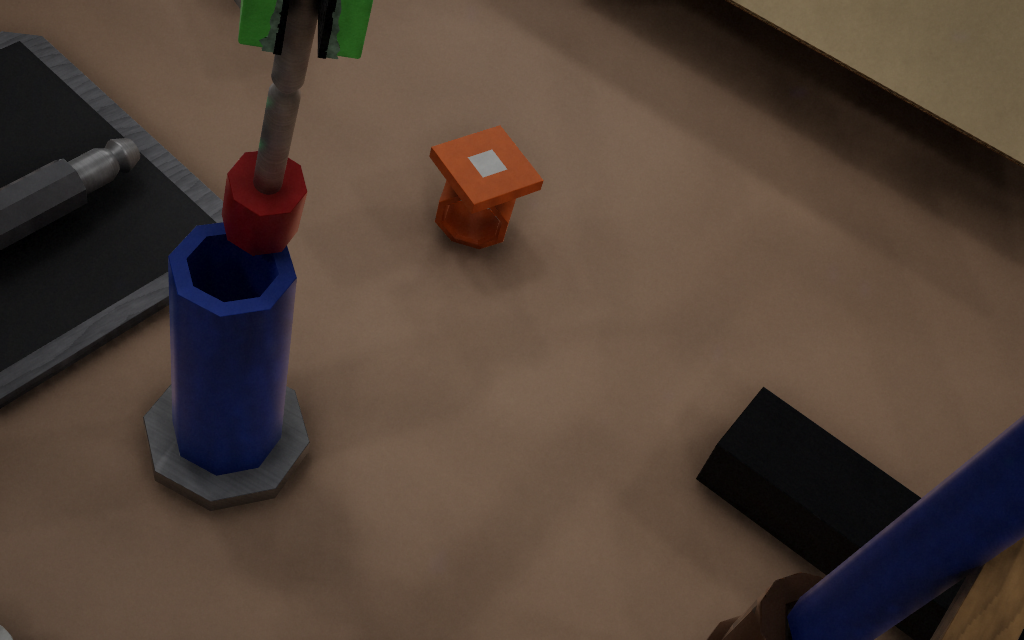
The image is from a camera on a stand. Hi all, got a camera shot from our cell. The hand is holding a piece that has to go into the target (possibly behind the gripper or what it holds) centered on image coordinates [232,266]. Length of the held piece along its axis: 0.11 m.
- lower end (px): (259, 223)
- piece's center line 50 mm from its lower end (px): (280, 116)
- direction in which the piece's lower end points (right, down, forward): [-0.26, 0.41, 0.87]
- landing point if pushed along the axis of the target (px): (258, 235)
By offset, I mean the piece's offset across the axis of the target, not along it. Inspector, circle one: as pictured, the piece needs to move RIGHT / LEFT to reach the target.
Left
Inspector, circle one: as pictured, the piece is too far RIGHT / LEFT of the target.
Right
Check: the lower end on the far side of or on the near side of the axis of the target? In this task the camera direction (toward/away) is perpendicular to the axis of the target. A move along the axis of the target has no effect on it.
far side
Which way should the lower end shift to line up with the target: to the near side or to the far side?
near side
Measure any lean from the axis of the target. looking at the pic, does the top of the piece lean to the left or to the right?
right
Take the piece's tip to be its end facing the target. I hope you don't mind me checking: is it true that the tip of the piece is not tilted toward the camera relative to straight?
Yes
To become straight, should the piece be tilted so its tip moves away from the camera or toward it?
It should be tilted so its tip moves toward the camera.
